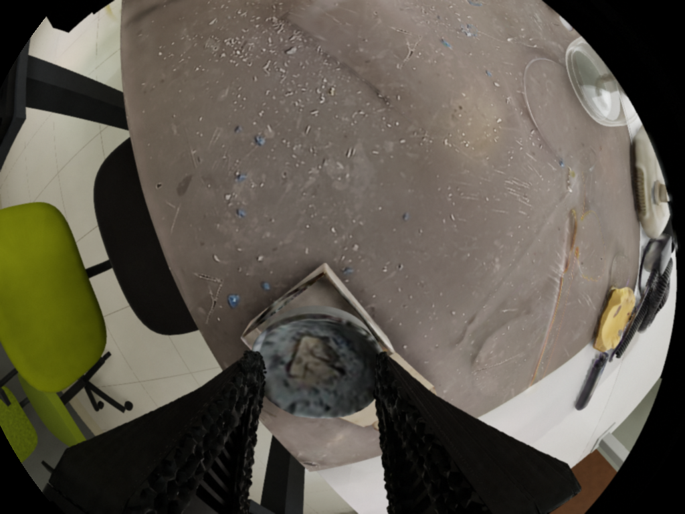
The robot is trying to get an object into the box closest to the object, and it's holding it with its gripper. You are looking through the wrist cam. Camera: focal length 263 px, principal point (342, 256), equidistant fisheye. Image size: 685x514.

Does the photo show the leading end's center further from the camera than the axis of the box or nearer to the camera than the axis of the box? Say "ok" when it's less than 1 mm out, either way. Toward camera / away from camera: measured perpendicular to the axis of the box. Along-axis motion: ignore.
Nearer

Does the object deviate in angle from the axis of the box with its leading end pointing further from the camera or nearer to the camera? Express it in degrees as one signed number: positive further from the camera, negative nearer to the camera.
1.4

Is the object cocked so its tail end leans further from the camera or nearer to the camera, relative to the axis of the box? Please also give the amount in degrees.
1.4° nearer

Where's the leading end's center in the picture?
(318, 357)

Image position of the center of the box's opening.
(318, 349)

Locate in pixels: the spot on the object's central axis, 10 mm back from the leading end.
(317, 371)

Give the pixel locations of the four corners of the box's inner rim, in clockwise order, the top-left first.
(241, 338), (324, 274), (393, 354), (313, 403)

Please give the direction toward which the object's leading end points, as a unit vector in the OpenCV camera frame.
[-0.05, -0.20, 0.98]

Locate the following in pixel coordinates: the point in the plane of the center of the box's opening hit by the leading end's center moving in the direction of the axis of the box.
(318, 343)

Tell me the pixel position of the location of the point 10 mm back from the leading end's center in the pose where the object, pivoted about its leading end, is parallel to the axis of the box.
(317, 371)
